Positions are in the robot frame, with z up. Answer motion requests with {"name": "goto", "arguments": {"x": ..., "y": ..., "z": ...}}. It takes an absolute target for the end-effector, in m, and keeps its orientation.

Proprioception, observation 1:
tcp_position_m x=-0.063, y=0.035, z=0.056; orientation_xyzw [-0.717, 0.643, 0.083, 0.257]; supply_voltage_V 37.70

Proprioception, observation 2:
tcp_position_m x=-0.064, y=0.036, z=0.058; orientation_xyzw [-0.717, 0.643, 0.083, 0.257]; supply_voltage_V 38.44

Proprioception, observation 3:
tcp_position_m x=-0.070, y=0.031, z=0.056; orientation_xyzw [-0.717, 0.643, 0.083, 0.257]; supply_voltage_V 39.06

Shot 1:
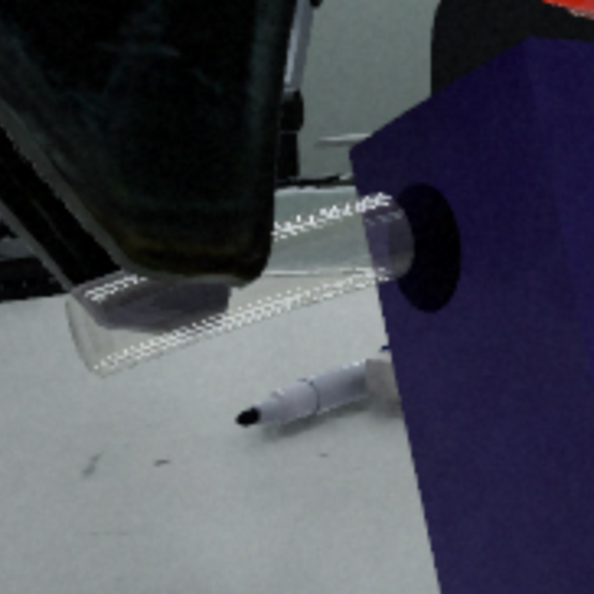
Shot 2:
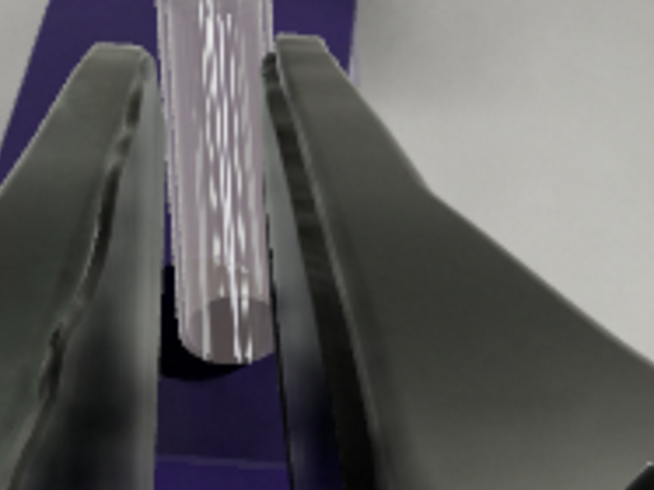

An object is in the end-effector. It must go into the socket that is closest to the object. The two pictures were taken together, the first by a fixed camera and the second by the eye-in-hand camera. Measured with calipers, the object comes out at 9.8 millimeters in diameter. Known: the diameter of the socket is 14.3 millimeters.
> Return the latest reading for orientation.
[-0.717, 0.643, 0.083, 0.257]
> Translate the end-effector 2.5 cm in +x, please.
{"name": "goto", "arguments": {"x": -0.045, "y": 0.031, "z": 0.056}}
